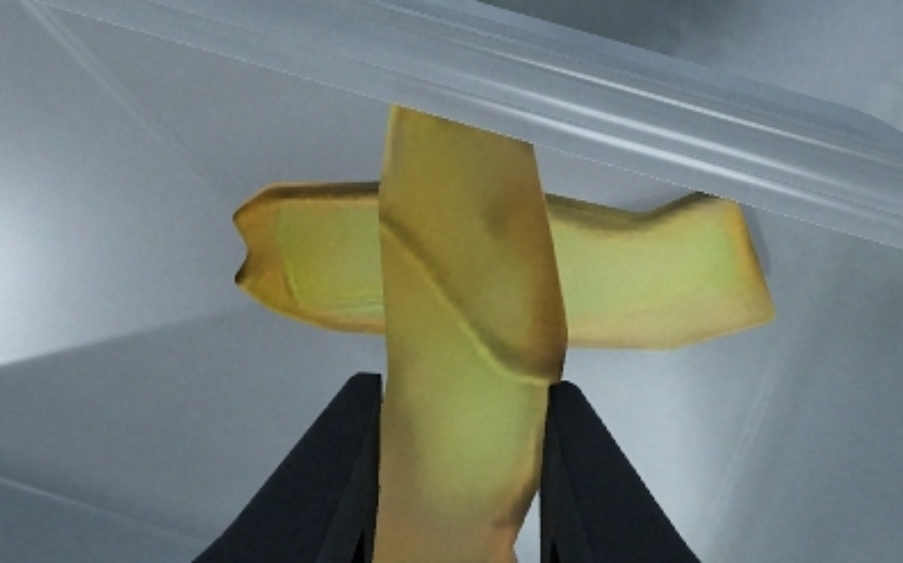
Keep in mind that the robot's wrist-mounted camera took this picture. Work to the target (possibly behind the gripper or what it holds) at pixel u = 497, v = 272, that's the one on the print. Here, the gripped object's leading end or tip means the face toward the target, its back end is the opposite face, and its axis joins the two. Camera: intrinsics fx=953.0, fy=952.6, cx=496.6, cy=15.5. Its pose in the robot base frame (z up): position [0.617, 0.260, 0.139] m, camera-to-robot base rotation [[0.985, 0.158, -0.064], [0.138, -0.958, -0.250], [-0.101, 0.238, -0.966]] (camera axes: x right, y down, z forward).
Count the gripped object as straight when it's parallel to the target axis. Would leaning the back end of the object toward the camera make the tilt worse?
No

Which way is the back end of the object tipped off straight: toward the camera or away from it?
The back end is tipped away from the camera.

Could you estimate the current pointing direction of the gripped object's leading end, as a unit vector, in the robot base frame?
[-0.12, 0.10, -0.99]

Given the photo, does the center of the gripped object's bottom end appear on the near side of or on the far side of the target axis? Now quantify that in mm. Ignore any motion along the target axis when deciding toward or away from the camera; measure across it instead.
2 mm to the near side

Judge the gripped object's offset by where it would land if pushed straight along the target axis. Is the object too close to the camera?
Yes.

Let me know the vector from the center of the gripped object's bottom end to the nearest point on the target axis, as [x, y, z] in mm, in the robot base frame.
[0.7, -1.7, 0.0]

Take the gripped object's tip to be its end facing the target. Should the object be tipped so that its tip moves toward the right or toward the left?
Its tip should move toward the right.

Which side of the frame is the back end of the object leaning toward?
Right

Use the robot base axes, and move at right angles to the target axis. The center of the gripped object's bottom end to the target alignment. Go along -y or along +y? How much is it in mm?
2 mm -y

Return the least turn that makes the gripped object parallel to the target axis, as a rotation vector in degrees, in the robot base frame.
[-6, -7, 0]
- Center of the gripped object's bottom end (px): (464, 396)
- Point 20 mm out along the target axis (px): (480, 356)
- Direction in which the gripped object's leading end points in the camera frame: [-0.01, -0.35, 0.94]
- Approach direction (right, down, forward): [0.10, -0.24, 0.97]
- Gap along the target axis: 30 mm
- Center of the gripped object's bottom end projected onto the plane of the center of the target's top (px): (493, 260)
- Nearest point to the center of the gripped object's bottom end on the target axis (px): (469, 411)
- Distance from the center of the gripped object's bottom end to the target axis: 2 mm
